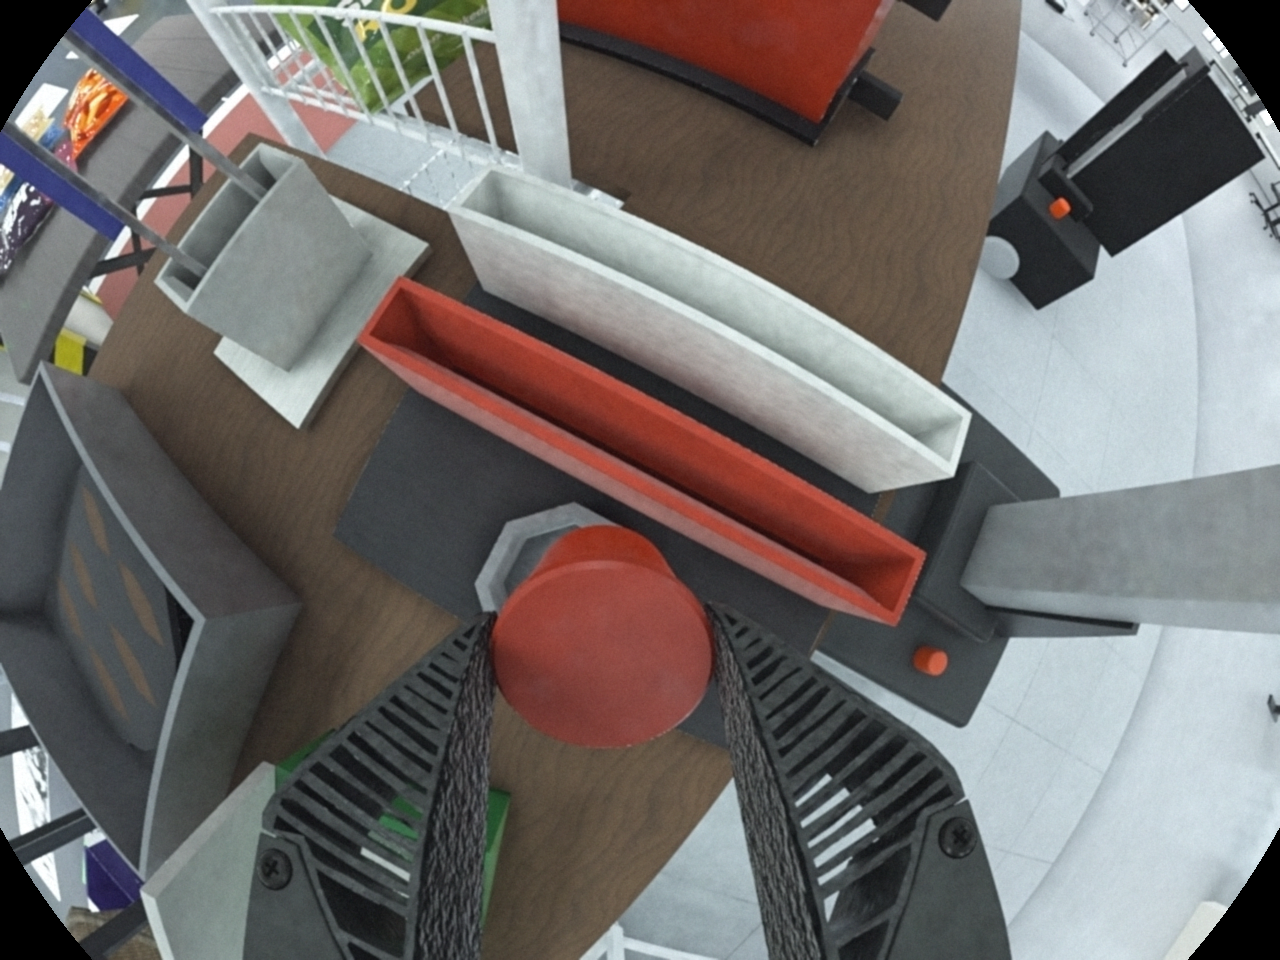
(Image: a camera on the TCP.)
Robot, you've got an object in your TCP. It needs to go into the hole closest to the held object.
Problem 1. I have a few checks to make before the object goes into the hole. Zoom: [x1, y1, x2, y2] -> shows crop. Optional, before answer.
[370, 340, 760, 730]
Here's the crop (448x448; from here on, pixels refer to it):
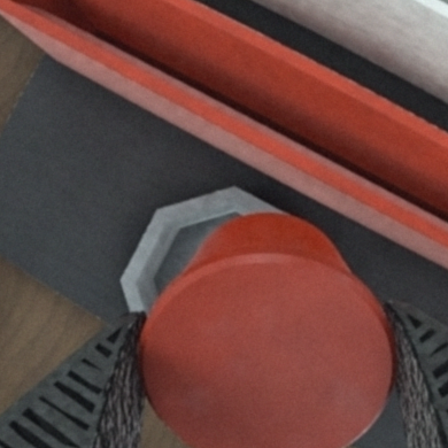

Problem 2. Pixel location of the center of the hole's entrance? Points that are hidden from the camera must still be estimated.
[224, 292]

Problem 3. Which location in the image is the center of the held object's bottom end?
[267, 286]

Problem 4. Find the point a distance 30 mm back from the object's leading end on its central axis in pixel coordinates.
[267, 363]

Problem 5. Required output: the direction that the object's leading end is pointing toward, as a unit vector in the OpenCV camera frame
[-0.07, -0.21, 0.98]

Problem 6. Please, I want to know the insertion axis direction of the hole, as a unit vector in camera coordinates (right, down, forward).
[-0.07, 0.11, 0.99]

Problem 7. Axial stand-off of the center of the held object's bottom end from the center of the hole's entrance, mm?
Unclear when looking along the axis: probably 30 to 47 mm. A side view would settle it.

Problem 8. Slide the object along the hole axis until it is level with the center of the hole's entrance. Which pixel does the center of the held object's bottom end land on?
[268, 272]

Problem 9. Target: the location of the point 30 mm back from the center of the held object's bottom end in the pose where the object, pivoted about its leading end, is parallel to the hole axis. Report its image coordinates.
[266, 306]

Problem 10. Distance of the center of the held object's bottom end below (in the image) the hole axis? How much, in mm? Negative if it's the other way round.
-5.8

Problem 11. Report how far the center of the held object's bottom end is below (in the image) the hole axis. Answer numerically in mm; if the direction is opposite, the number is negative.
-5.8

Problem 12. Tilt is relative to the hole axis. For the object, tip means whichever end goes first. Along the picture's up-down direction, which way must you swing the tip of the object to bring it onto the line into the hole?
Downward

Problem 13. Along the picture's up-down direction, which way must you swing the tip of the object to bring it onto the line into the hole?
Downward
